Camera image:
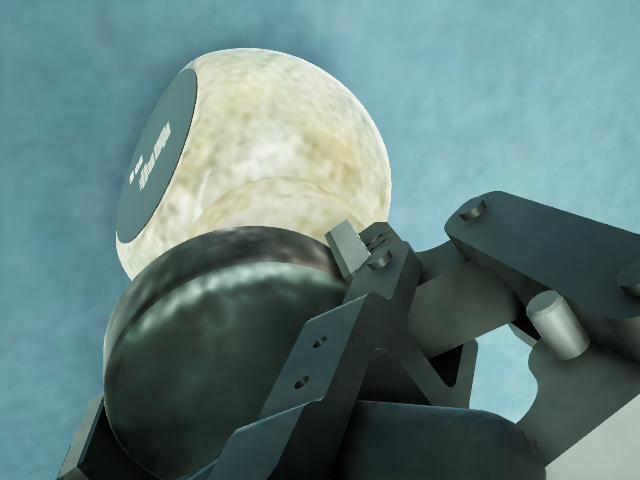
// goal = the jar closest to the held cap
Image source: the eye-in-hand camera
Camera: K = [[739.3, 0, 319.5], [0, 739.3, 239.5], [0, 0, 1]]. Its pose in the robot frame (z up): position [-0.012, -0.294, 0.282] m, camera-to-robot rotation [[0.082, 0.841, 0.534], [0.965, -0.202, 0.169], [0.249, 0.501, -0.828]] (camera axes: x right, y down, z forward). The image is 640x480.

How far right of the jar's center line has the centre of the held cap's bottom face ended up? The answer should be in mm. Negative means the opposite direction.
-15

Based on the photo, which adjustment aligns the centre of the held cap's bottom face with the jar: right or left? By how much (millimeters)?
Right, 15 mm

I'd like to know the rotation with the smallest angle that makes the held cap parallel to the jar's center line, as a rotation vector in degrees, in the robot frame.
[0, 4, 0]

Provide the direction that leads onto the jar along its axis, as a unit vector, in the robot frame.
[0.00, 0.00, -1.00]

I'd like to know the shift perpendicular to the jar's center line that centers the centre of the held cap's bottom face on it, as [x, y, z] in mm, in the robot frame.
[1.2, 15.0, 0.0]

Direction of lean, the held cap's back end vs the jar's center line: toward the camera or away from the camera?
Toward
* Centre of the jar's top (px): (285, 287)
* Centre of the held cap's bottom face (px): (243, 346)
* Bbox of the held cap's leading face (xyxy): [103, 225, 371, 450]
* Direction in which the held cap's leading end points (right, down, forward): [-0.25, -0.45, 0.86]
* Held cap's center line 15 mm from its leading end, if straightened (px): (254, 387)
